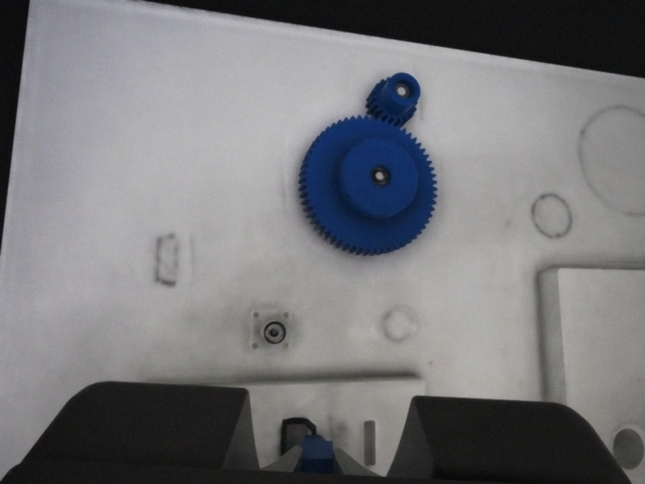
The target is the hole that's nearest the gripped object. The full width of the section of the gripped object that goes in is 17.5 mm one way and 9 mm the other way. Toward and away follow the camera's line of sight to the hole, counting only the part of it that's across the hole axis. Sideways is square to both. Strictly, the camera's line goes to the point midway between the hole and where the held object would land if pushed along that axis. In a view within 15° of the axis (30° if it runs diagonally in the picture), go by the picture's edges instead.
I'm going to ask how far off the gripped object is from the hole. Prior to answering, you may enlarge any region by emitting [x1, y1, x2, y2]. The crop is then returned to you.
[260, 374, 370, 484]
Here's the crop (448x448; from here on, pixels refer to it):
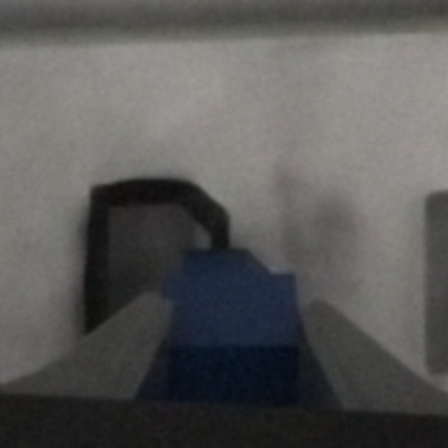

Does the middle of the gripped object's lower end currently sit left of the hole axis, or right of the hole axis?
right

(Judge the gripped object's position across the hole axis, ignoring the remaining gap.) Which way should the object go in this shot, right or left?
It should go left.

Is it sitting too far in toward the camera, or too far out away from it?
Too far out away from it

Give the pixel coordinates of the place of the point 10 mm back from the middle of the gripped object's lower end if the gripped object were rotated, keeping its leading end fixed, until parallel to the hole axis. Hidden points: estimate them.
(256, 383)

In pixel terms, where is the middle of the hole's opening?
(159, 306)

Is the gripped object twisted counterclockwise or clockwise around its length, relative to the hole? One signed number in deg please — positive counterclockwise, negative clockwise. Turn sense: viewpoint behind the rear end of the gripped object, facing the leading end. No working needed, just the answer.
1

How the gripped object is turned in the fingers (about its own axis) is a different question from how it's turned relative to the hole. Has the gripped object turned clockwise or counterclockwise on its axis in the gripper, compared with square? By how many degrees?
3° counterclockwise

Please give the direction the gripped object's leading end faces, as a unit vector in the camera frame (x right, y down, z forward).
[0.00, 0.07, 1.00]

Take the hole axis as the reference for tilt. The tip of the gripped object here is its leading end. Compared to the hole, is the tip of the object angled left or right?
Right.

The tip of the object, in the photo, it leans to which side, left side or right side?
right

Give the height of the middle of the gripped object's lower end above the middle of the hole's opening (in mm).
2.5

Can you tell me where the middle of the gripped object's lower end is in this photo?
(232, 343)

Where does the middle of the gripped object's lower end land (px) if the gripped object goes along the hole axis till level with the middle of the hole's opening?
(226, 334)
